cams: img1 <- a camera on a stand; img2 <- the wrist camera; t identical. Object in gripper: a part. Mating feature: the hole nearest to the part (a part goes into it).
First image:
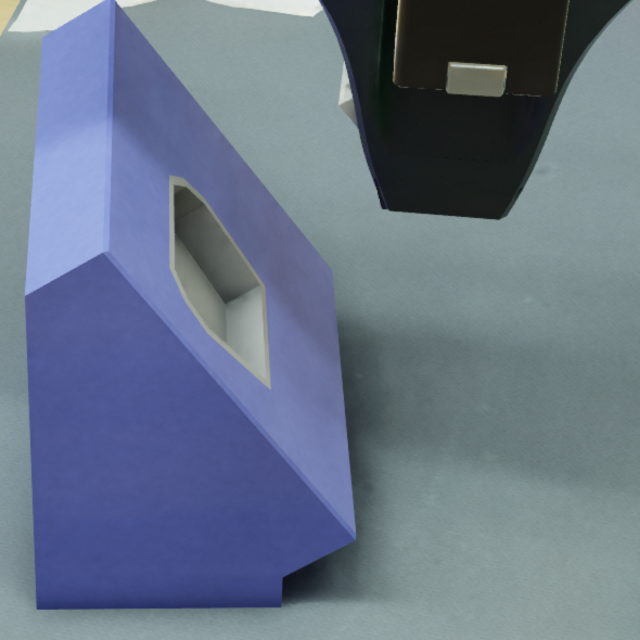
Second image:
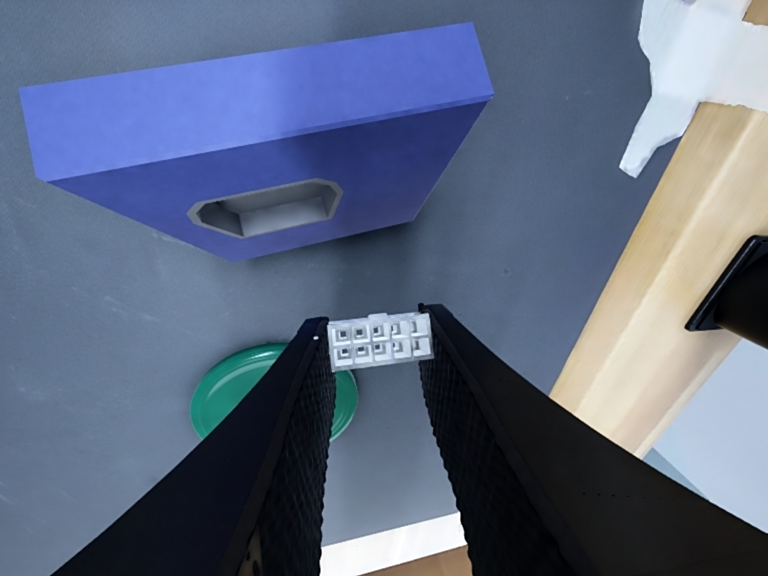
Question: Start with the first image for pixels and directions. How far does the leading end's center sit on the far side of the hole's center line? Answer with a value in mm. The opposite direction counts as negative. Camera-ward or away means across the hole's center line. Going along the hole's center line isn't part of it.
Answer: +15

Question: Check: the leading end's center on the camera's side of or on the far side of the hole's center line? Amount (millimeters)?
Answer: 15 mm to the far side

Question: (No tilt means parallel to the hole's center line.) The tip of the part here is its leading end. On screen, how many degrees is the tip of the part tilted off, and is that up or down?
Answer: 3°, up

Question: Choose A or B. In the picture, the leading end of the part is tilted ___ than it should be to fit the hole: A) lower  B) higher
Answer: B

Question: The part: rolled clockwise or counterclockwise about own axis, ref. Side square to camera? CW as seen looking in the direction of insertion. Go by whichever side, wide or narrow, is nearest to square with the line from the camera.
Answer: counterclockwise

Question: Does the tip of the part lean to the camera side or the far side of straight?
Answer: It leans to the far side, by 9°.

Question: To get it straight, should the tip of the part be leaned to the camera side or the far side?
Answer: Lean it 9° to the camera side.

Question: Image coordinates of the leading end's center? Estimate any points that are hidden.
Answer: [379, 117]

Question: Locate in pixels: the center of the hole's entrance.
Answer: [219, 279]

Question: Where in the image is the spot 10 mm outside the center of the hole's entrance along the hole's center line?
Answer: [272, 250]

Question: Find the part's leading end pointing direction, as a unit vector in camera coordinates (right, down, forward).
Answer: [-0.84, 0.37, 0.40]

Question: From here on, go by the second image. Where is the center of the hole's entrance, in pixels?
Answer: [275, 212]

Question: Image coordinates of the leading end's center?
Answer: [374, 315]

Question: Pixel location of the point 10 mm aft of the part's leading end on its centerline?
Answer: [378, 354]

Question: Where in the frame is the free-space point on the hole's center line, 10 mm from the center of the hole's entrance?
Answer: [284, 249]

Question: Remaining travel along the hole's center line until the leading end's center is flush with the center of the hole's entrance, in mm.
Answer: 32 mm

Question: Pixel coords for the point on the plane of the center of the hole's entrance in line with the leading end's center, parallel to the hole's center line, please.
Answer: [343, 196]

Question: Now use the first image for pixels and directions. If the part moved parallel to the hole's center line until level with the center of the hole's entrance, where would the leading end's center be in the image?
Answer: [213, 209]

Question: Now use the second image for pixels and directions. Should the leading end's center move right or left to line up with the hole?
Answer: left

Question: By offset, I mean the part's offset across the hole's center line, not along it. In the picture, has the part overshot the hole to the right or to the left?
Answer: It has overshot to the right.

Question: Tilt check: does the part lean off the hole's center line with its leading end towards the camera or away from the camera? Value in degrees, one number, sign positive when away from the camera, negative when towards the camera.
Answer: +2

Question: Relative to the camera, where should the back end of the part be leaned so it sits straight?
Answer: Away from the camera

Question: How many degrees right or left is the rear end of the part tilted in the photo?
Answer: 9° left.
